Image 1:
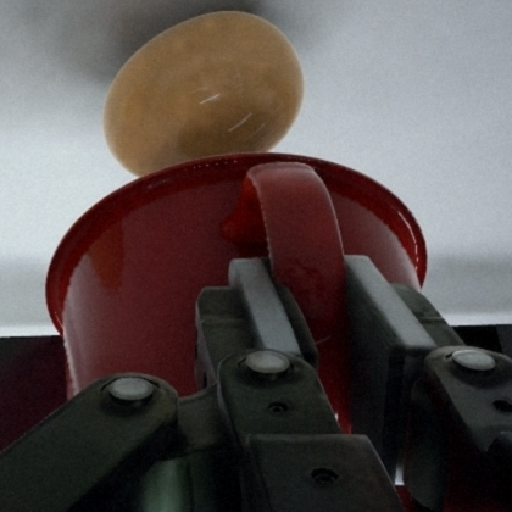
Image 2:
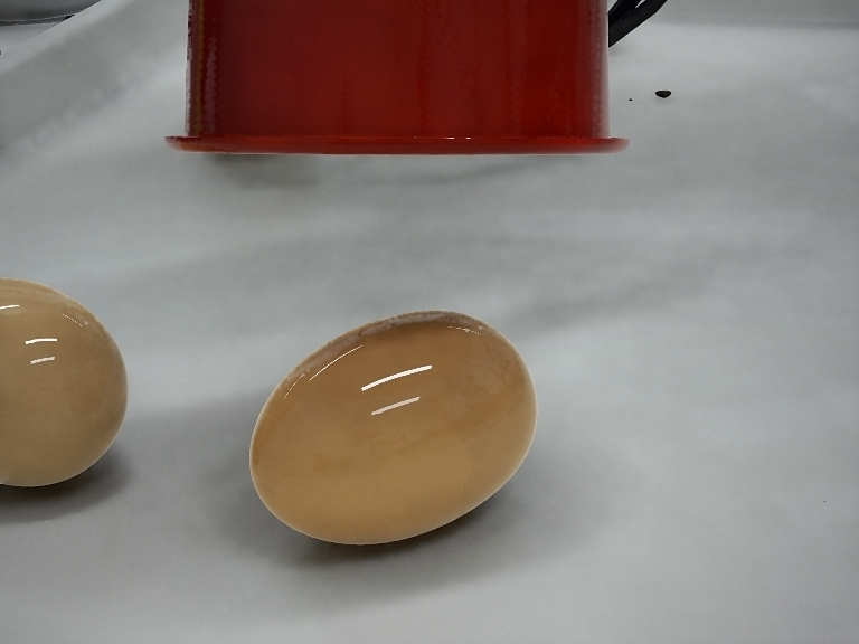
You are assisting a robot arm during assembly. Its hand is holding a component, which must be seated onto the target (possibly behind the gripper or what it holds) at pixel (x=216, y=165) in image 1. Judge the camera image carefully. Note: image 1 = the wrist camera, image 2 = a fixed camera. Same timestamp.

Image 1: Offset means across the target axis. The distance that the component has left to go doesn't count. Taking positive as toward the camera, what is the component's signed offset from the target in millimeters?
+4 mm
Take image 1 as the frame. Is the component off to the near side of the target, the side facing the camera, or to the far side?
near
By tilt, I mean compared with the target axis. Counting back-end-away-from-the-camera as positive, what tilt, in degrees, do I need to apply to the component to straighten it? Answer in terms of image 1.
16 degrees
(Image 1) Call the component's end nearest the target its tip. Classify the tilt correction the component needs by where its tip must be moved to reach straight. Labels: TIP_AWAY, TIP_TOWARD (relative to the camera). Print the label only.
TIP_TOWARD
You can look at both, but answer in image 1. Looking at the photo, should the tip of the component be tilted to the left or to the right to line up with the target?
To the right.
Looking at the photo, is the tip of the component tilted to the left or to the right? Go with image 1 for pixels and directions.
To the left.
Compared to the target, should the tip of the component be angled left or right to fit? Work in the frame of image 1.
Right.
